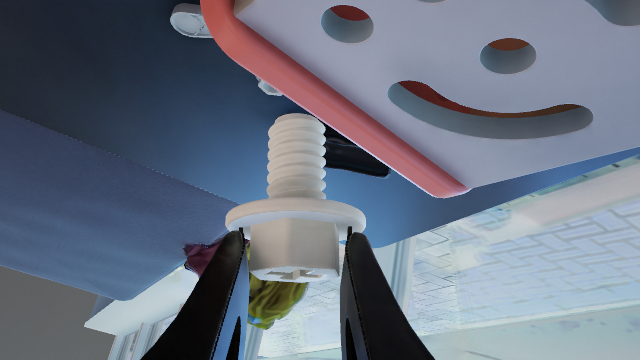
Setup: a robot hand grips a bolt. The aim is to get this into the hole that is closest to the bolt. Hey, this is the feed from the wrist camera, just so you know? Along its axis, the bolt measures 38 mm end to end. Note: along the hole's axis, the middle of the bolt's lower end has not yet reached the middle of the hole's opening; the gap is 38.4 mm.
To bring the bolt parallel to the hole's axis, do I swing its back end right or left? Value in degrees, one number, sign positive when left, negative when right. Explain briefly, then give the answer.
Leading end at (298, 122)
30 mm back along its center line: (297, 239)
If it were straight, that would be at (272, 232)
The difference has a component of 26.1 px right
At about 4.34 px/mm, that's 26.1 / 4.34 = 6.0 mm
Its back end leans asin(6.0 / 30) = 12° that way, so its leading end points left
=> 12

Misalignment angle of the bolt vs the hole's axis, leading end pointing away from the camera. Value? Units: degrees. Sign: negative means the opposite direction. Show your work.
If it were straight, the bolt would be seen about 58° from end-on
It's seen about 65° from end-on
Its back end leans 65 - 58 = 7° away from the camera, so its leading end points toward the camera
=> -7

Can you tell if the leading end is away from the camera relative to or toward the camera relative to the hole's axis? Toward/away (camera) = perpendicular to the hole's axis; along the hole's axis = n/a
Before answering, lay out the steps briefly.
Leading end at (298, 122), hole at (347, 25)
Gap along the axis ≈ 38.4 mm
Pushed straight in, it lands at (326, 9)
Its miss has a component of 10.5 px toward the camera
Scale that way ≈ 2.46 px/mm
Offset = 10.5 / 2.46 = 4.3 mm
=> toward

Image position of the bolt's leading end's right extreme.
(324, 123)

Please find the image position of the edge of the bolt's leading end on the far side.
(296, 133)

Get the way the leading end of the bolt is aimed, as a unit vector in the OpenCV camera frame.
[0.00, -0.94, 0.34]

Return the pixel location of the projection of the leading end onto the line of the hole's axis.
(322, 137)
